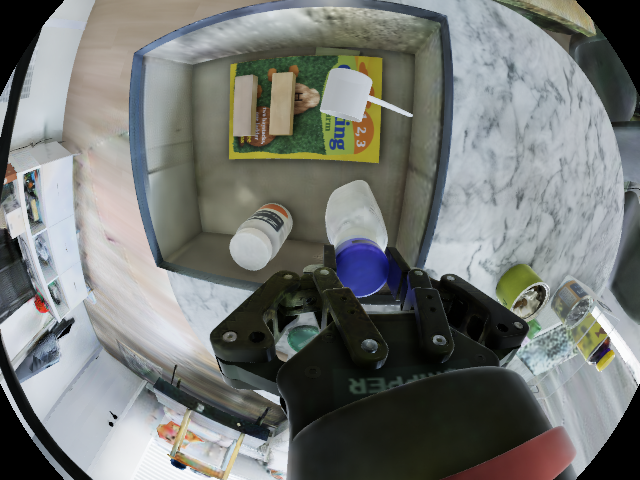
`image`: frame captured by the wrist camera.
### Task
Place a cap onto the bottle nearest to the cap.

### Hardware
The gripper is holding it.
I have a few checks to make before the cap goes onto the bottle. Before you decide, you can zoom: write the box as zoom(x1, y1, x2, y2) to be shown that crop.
zoom(300, 200, 400, 300)
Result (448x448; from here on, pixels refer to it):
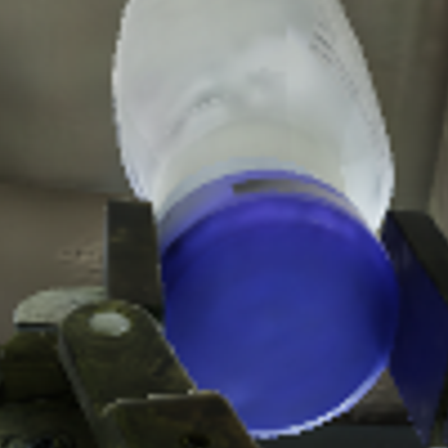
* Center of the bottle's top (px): [252, 249]
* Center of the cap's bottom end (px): [258, 282]
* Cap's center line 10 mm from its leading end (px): [267, 309]
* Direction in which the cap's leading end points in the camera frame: [0.01, -0.32, 0.95]
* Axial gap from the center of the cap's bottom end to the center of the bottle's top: 16.3 mm
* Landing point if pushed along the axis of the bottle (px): [258, 234]

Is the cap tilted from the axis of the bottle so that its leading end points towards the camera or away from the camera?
Away

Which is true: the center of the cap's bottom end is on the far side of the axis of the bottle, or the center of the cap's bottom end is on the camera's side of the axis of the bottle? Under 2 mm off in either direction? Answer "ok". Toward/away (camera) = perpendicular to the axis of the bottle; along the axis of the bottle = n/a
Camera's side

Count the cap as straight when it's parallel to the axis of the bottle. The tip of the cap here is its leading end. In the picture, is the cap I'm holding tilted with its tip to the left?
Yes

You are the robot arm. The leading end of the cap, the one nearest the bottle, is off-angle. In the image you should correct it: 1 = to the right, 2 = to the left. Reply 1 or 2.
1
